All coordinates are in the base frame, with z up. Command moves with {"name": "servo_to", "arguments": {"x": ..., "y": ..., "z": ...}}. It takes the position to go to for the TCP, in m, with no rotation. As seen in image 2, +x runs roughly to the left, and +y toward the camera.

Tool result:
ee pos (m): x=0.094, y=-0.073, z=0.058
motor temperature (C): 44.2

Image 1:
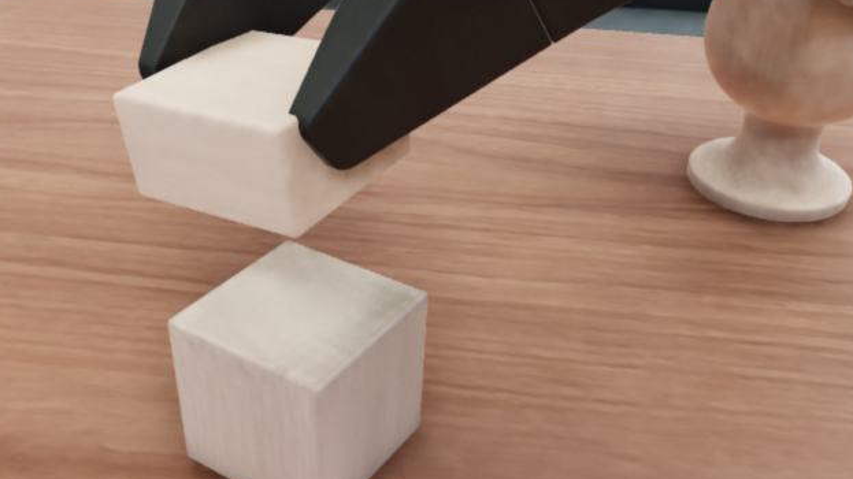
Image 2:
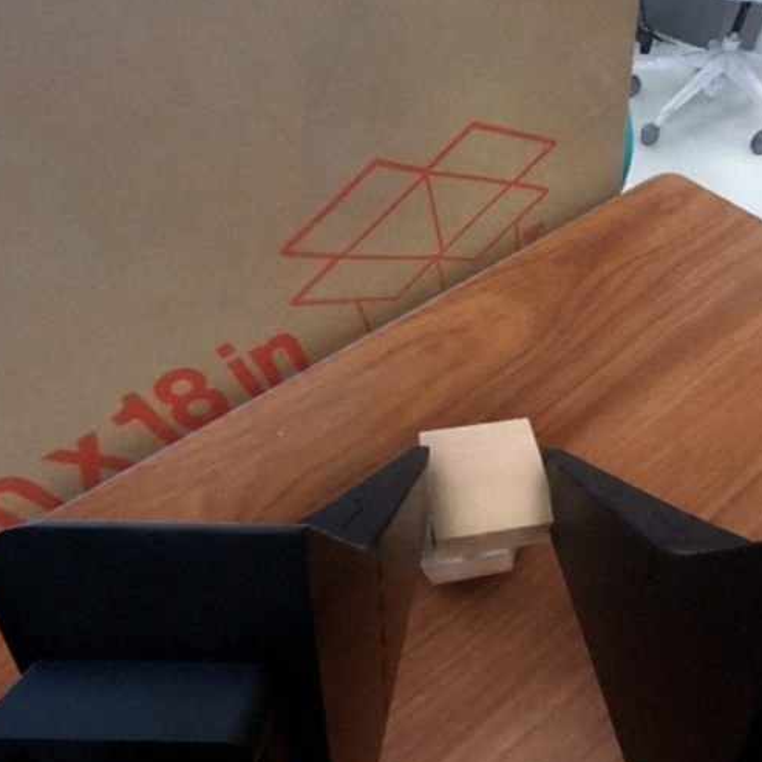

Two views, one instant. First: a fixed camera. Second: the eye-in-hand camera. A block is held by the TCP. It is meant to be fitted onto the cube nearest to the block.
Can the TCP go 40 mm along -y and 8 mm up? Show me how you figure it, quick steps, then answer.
Now at x=0.094, y=-0.073, z=0.058
Move by x=0.000, y=-0.040, z=0.008
x: 0.094 + 0.000 = 0.094
y: -0.073 - 0.040 = -0.113
z: 0.058 + 0.008 = 0.066
=> {"name": "servo_to", "arguments": {"x": 0.094, "y": -0.113, "z": 0.066}}

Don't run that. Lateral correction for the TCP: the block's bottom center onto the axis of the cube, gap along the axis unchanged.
{"name": "servo_to", "arguments": {"x": 0.100, "y": -0.076, "z": 0.058}}
